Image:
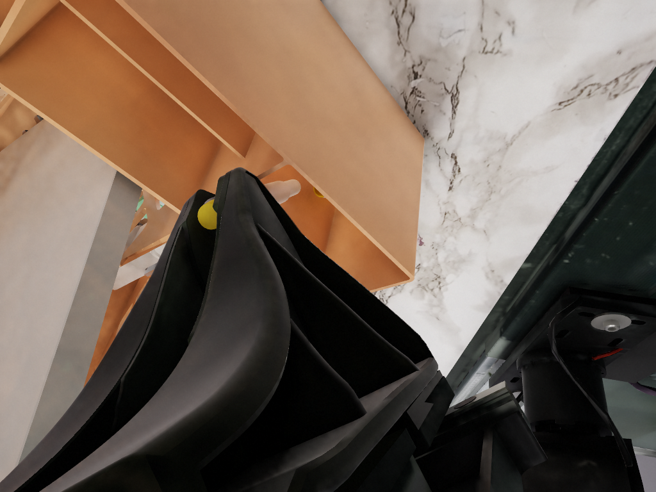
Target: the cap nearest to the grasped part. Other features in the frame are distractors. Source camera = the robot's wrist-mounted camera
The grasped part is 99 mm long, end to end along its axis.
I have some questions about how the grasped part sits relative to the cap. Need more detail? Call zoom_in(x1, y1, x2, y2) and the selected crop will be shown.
zoom_in(240, 140, 360, 260)
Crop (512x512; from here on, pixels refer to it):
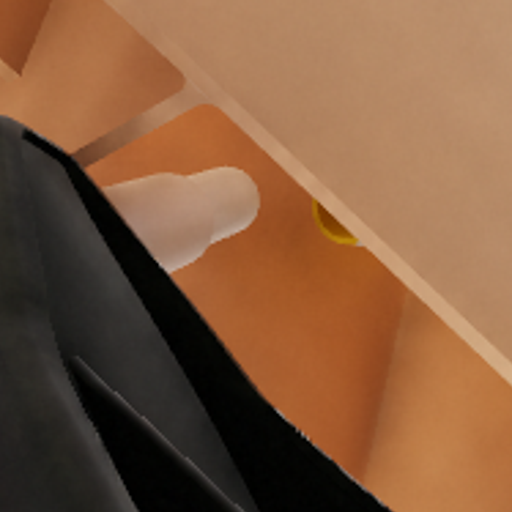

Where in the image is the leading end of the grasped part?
(227, 199)

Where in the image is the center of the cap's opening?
(346, 205)

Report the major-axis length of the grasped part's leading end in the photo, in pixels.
67 px

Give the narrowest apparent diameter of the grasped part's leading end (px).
64 px

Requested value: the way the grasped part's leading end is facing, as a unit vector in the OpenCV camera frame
[0.15, -0.21, 0.97]

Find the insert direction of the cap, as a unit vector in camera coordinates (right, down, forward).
[0.41, -0.12, 0.90]

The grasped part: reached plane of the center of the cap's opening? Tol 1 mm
No

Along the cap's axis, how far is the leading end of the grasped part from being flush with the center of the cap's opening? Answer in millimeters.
25 mm

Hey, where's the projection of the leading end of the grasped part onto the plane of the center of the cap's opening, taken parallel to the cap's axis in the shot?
(323, 200)

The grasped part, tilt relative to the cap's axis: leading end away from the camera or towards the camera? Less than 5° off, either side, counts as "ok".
Away

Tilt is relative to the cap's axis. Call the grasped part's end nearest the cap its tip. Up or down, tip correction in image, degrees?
Down 4.7°

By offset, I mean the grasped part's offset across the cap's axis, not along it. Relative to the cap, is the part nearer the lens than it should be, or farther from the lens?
Farther

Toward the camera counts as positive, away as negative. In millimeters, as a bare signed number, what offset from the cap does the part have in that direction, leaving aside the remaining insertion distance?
-3
